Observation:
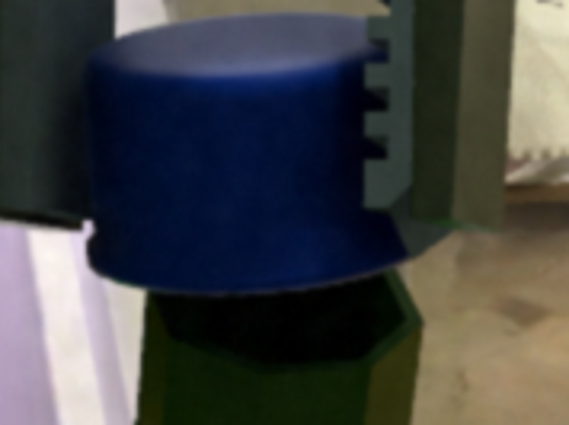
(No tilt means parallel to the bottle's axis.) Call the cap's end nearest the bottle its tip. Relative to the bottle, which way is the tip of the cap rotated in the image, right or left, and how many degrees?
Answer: Right, 10.0 degrees

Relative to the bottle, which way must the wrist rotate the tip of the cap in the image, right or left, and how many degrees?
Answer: Left, 10.0 degrees

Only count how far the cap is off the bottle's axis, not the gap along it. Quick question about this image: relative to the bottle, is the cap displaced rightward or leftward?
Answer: It's displaced leftward.

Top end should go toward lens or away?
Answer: toward
